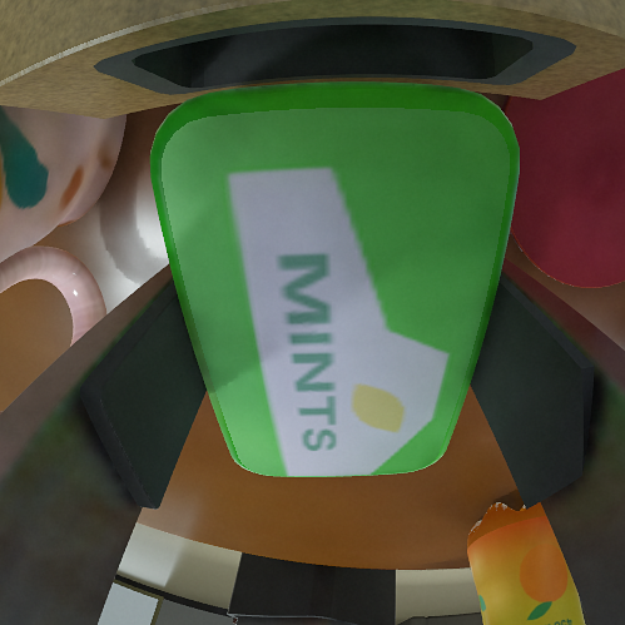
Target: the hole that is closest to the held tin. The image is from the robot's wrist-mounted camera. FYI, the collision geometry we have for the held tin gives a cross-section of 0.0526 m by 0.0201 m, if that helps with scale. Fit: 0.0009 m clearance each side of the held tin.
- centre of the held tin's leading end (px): (333, 82)
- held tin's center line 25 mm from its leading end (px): (337, 238)
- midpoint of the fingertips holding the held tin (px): (337, 312)
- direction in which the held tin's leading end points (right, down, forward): [-0.04, -0.85, -0.52]
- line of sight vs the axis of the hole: 70°
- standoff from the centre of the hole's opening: 4.4 mm
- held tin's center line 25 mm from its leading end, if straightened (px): (336, 252)
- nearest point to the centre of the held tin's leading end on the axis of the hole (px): (331, 82)
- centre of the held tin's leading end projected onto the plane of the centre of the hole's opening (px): (332, 54)
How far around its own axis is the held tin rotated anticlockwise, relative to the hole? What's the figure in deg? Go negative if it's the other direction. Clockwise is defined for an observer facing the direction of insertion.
-5
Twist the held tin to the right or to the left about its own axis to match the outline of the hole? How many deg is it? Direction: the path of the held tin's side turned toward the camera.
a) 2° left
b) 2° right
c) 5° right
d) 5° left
d
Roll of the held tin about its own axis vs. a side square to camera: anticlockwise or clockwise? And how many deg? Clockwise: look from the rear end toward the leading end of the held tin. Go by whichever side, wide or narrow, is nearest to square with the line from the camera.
clockwise, 1°
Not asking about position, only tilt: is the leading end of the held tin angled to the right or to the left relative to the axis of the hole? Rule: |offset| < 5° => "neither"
neither
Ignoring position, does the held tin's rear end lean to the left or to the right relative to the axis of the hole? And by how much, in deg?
0°
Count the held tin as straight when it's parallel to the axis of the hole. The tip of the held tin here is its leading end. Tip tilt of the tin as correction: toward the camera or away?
As correction, the tip should be tilted 16° away from the camera.
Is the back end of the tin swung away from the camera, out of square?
Yes
